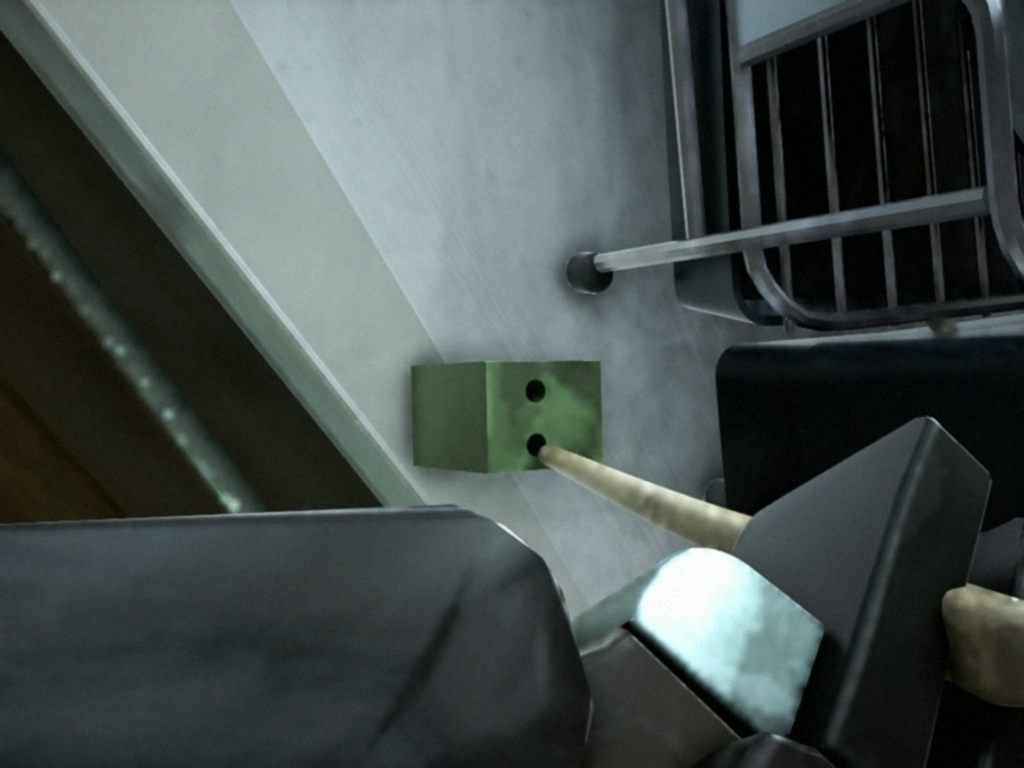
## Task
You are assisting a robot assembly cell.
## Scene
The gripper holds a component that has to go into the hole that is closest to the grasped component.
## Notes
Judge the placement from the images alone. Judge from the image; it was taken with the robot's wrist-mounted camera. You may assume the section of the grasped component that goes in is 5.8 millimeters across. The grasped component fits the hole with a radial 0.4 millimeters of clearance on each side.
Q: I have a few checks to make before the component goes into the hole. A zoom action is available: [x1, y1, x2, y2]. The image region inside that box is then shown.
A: [510, 380, 660, 530]
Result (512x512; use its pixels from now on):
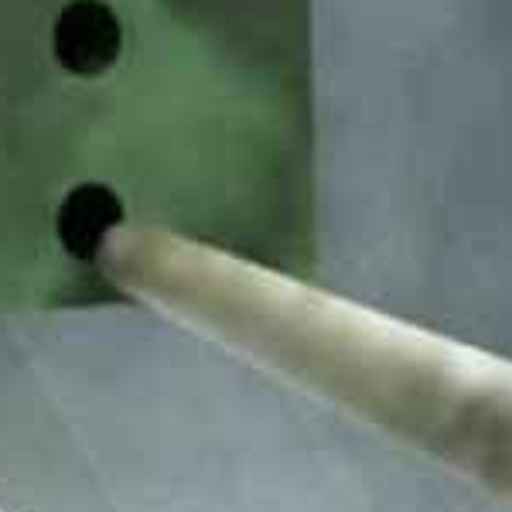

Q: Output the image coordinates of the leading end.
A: [128, 254]

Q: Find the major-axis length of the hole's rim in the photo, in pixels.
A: 80 px

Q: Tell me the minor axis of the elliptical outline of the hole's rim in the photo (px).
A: 67 px

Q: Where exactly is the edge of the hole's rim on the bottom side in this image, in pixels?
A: [88, 263]

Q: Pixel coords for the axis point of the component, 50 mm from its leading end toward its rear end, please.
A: [219, 293]

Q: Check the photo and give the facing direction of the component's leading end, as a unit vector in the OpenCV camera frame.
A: [-0.09, 0.01, 1.00]

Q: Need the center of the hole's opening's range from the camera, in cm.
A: 30.6 cm

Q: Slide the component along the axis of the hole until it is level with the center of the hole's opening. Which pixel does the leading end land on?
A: [115, 253]

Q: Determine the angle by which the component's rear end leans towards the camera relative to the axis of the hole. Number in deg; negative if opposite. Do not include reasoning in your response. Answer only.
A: +27

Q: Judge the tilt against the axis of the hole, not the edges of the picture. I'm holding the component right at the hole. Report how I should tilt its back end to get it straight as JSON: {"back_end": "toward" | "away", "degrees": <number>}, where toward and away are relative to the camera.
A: {"back_end": "away", "degrees": 27}

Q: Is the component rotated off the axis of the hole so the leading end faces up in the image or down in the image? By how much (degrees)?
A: Up, 2°

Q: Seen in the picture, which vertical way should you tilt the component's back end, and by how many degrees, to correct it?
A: Up, 2°

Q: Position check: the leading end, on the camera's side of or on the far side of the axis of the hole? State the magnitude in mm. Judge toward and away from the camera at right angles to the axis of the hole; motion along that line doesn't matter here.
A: Far side, 3 mm

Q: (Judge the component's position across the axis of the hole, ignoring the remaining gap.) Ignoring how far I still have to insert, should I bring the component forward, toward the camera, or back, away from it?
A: I should bring it forward.
